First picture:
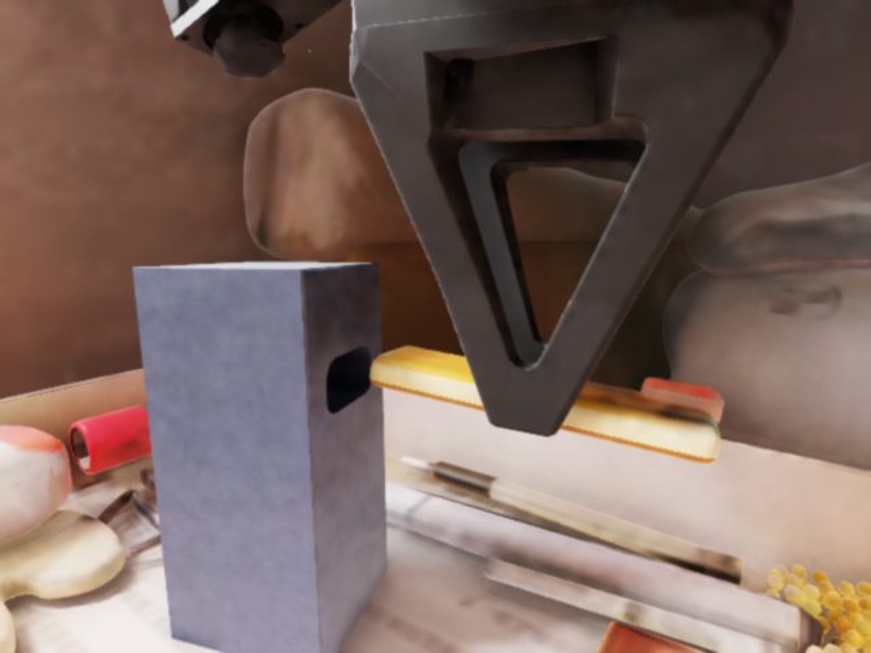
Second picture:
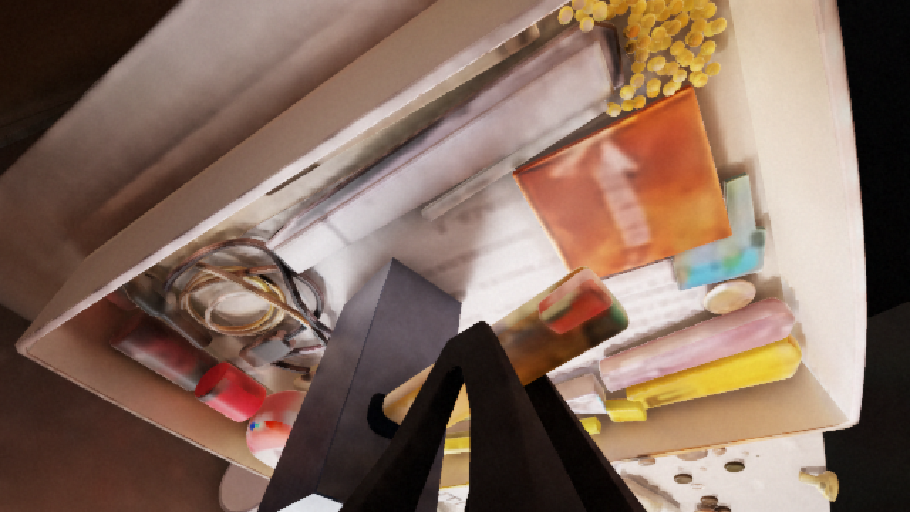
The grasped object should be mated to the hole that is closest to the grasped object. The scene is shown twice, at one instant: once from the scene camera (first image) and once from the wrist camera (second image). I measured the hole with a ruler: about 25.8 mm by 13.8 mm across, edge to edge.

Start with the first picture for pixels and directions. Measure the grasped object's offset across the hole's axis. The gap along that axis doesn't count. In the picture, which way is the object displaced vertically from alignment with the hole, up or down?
Up
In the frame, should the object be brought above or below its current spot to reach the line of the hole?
Below
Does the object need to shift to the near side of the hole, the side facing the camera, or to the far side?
near
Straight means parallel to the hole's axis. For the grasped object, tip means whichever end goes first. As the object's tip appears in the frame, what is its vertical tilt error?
Tip tilted up
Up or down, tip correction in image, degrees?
Down 7°
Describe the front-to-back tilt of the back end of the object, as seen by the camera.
Leaning toward the camera
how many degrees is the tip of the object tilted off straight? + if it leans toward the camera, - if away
-3°
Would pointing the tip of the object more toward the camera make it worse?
No
